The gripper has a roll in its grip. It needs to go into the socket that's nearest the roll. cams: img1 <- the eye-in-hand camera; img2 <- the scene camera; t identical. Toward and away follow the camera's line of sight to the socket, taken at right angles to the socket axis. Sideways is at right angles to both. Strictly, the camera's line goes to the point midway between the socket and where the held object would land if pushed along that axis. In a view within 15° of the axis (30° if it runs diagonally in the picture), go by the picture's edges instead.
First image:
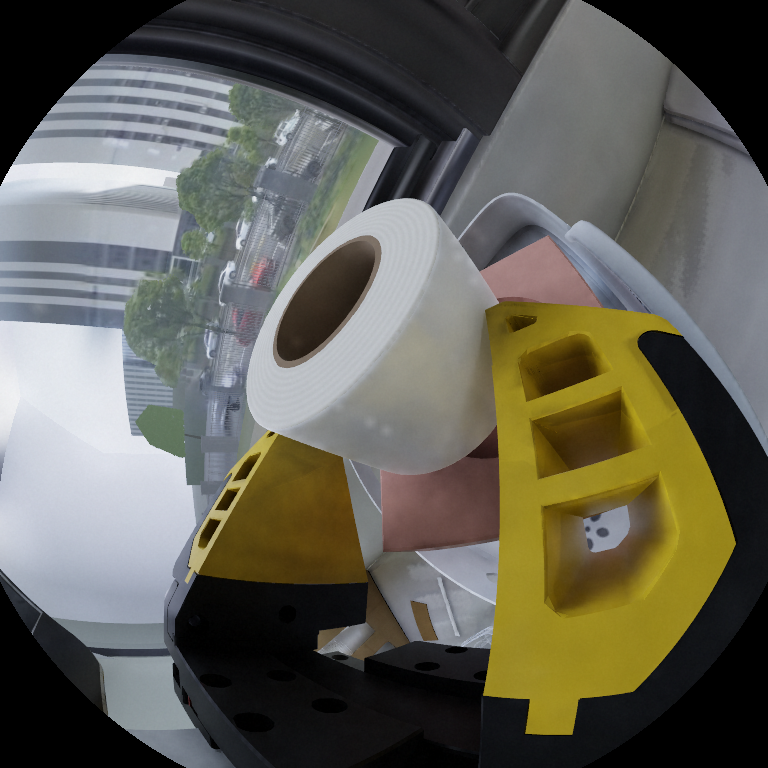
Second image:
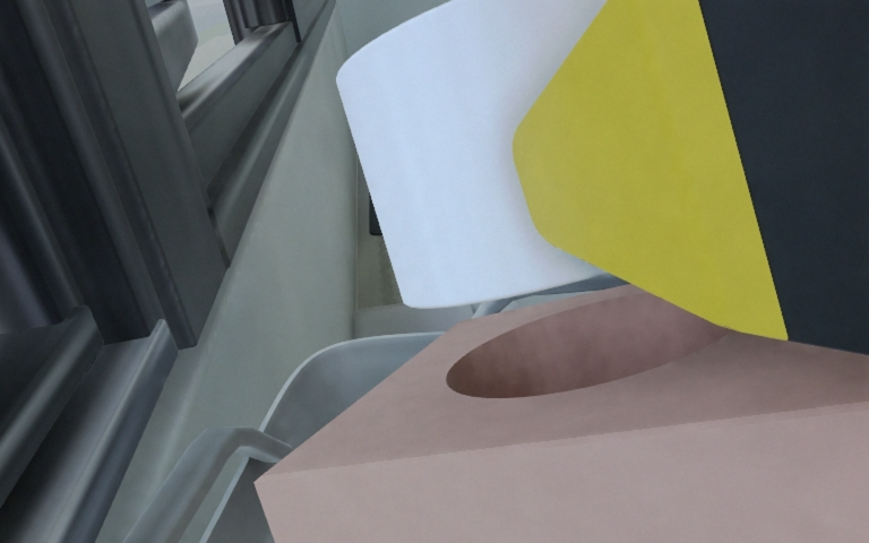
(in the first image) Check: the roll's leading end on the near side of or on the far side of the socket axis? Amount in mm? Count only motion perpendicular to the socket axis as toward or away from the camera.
3.0 mm to the far side

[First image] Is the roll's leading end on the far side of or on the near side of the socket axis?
far side

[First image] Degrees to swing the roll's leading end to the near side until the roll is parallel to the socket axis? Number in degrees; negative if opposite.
1

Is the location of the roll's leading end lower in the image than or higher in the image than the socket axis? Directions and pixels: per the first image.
lower
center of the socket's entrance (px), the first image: (490, 368)
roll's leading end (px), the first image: (421, 373)
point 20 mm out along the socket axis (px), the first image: (466, 338)
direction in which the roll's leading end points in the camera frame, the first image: [0.63, 0.41, 0.66]
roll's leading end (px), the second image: (568, 254)
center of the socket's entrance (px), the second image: (589, 336)
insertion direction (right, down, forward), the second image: [0.30, 0.95, 0.10]
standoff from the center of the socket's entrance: 20.8 mm
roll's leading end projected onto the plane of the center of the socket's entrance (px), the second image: (599, 358)
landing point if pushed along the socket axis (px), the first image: (452, 398)

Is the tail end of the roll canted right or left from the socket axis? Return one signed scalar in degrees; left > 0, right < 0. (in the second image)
-1
